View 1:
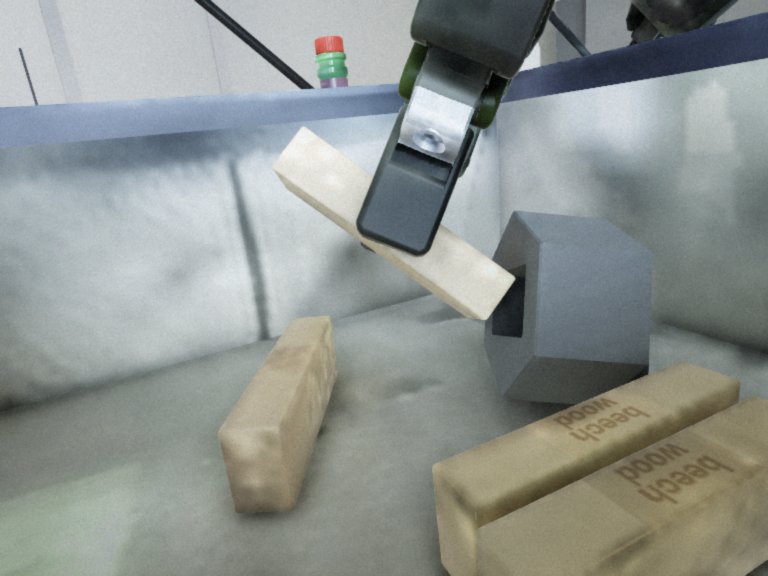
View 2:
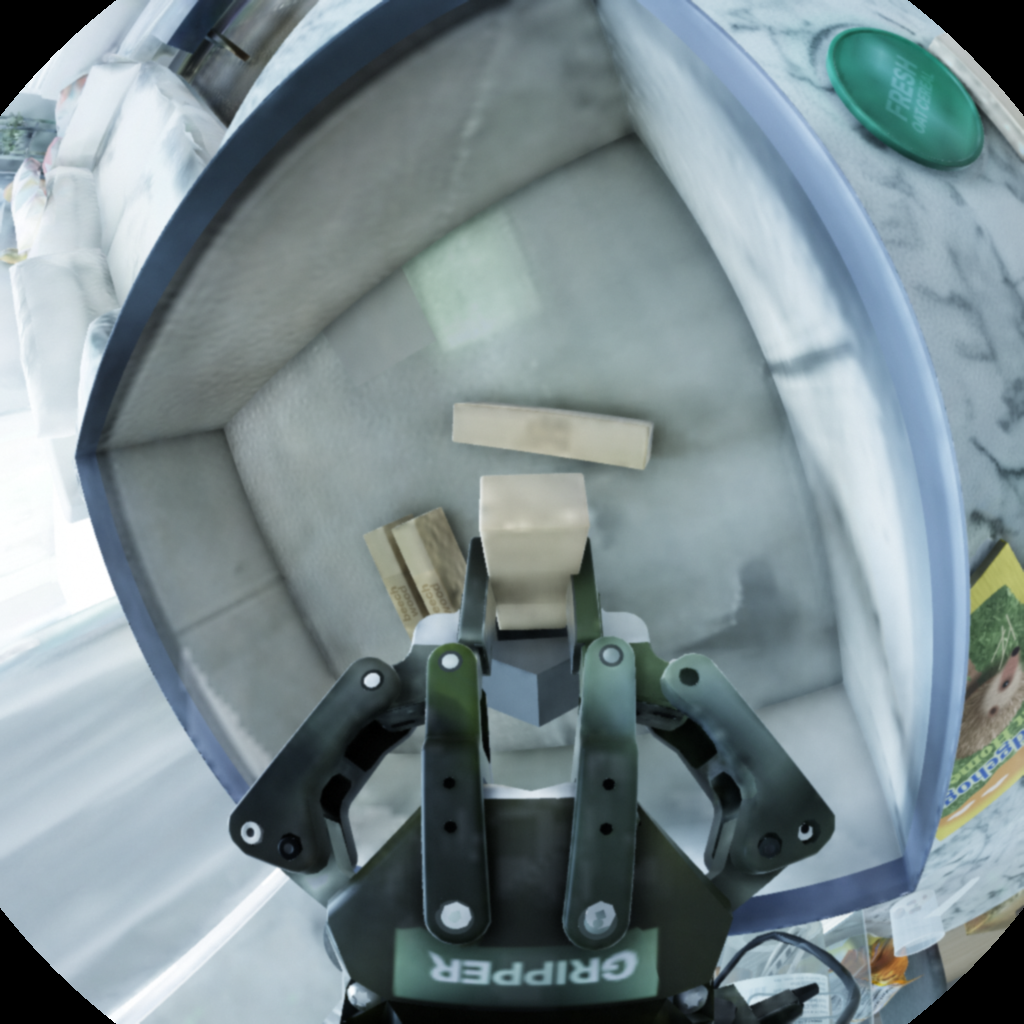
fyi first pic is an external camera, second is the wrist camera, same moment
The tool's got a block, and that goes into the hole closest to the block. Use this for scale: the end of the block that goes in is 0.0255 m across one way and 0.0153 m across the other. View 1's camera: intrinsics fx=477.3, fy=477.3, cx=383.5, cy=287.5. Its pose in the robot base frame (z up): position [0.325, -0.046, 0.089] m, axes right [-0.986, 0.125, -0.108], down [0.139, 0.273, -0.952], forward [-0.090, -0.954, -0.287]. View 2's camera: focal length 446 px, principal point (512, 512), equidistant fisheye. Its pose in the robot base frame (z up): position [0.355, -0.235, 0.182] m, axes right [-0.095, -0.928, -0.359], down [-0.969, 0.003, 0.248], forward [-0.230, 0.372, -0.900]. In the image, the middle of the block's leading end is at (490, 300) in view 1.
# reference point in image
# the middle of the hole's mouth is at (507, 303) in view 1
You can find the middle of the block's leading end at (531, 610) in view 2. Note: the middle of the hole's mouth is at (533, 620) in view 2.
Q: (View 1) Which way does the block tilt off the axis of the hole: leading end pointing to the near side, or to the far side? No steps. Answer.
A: near side
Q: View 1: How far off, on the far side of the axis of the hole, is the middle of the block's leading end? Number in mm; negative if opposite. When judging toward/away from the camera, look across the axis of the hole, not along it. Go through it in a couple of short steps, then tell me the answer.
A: View 1: leading end at (490, 300), hole at (507, 303)
View 2: leading end at (531, 610), hole at (533, 620)
Let g be the gap along the axis, d the offset away from view 1's camera, and s the offset downward in view 1
s ≈ -0.4 mm
In view 1 it looks 5.0 mm out along the axis: 0.96 g + 0.29 d = 5.0
In view 2 it looks -0.3 mm across the axis (right is positive): 1.0 d + 0.06 s = -0.3
Solving: g = 5.3 mm, d = -0.3 mm
Answer: -0.3
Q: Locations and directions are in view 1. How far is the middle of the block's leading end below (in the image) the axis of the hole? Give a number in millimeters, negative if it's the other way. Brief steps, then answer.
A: Leading end at (490, 300), hole at (507, 303)
Gap along the axis ≈ 5.3 mm
Pushed straight in, it lands at (507, 301)
Its miss has a component of 1.4 px toward the top of the picture
Scale that way ≈ 3.25 px/mm
Offset = 1.4 / 3.25 = 0.4 mm
Answer: -0.4
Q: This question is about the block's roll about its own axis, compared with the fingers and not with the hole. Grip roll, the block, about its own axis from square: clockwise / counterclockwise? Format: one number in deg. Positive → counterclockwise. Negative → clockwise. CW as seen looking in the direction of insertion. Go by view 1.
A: 1
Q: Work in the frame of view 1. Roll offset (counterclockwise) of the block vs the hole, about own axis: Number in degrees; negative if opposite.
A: -2
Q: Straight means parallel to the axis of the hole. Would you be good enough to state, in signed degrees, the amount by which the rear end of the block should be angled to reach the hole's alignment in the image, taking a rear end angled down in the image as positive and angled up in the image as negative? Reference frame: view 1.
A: +31°
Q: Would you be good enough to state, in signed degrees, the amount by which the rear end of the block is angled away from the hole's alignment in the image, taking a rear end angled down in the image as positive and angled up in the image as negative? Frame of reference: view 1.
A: -31°
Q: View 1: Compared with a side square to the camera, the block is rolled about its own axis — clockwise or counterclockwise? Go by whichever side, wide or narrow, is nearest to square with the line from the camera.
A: counterclockwise
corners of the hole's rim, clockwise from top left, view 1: (495, 274), (526, 263), (522, 338), (491, 335)
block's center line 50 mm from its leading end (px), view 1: (359, 203)
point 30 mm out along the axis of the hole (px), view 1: (410, 295)
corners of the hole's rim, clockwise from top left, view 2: (494, 606), (569, 601), (576, 635), (492, 641)
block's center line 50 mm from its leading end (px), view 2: (528, 551)
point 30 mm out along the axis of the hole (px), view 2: (529, 555)
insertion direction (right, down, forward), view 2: [0.07, 0.89, 0.44]
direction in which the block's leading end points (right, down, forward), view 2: [0.06, 0.53, 0.85]
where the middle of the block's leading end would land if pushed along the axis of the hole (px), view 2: (532, 621)
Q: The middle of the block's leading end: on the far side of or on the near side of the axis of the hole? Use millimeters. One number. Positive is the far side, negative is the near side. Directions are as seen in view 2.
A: -0.4
